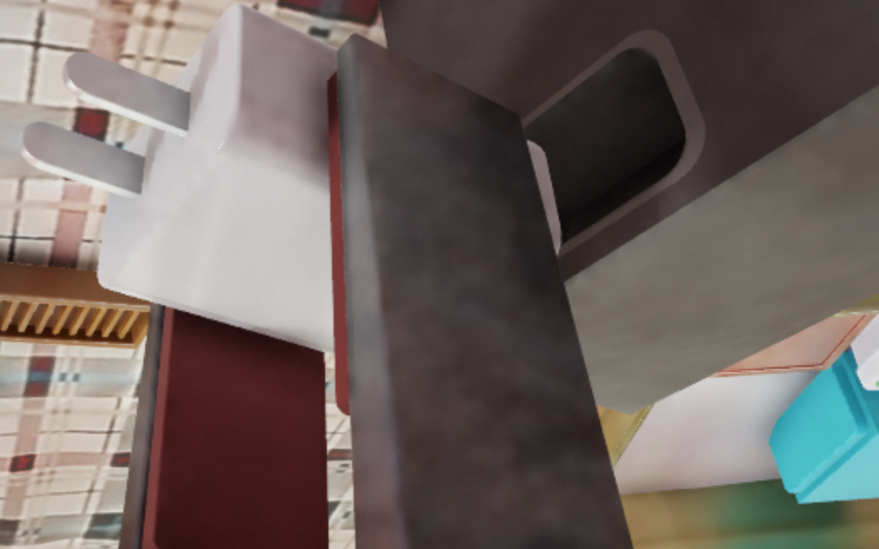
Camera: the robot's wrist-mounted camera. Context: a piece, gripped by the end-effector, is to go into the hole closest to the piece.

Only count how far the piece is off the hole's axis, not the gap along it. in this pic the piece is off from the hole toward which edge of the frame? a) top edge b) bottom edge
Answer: b

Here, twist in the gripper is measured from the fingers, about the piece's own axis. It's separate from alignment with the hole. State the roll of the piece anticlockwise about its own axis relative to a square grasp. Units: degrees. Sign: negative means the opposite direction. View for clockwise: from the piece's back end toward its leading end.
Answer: -1

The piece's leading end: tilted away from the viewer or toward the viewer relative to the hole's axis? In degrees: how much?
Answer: Toward, 6°

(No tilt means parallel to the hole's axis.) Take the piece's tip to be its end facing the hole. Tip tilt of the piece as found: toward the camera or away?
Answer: As found, the tip is tilted 6° toward the camera.

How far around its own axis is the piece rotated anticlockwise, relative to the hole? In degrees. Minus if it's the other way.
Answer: -1
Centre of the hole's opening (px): (563, 167)
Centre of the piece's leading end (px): (464, 263)
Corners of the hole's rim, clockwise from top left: (460, 176), (646, 32), (696, 156), (486, 294)
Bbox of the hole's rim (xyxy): [460, 32, 696, 294]
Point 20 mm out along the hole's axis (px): (468, 120)
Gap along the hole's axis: 1.18 cm
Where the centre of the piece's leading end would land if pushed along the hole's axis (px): (521, 284)
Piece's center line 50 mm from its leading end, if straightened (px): (143, 143)
